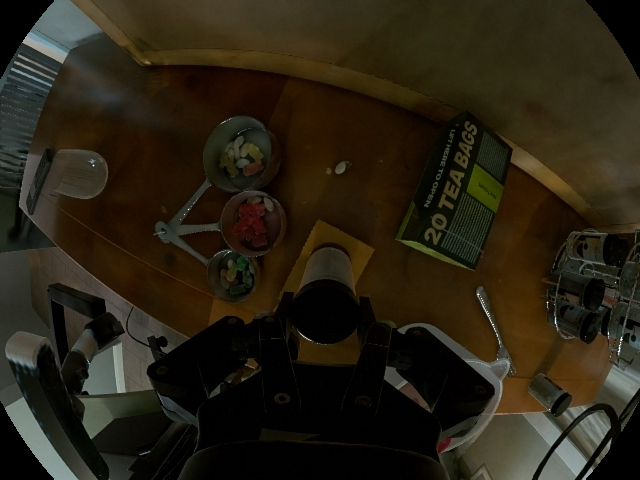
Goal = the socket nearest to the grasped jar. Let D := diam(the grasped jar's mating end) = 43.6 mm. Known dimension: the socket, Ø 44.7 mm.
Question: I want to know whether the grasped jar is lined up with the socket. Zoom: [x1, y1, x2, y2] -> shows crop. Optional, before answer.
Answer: [260, 240, 390, 370]
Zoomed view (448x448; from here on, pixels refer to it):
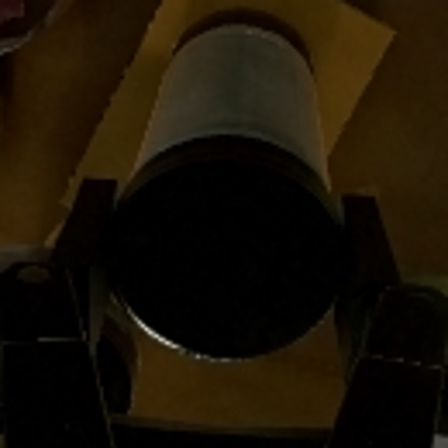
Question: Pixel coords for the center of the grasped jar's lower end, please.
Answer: [238, 97]
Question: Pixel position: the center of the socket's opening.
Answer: [240, 84]
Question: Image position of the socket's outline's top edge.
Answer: [240, 7]
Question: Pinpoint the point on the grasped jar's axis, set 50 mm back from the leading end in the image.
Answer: [232, 176]
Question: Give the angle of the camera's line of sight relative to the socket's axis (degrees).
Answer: 9.1°
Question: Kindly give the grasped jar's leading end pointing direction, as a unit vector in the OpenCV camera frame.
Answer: [0.06, -0.25, 0.97]
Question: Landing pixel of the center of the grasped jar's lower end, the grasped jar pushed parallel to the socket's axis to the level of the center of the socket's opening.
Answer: [238, 92]
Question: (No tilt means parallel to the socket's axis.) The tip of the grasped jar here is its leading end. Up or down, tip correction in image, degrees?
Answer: Down 11.3°
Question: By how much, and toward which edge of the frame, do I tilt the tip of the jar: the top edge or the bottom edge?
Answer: 11.3° toward the bottom edge
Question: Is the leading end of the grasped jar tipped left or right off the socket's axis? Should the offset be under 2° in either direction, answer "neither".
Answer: neither
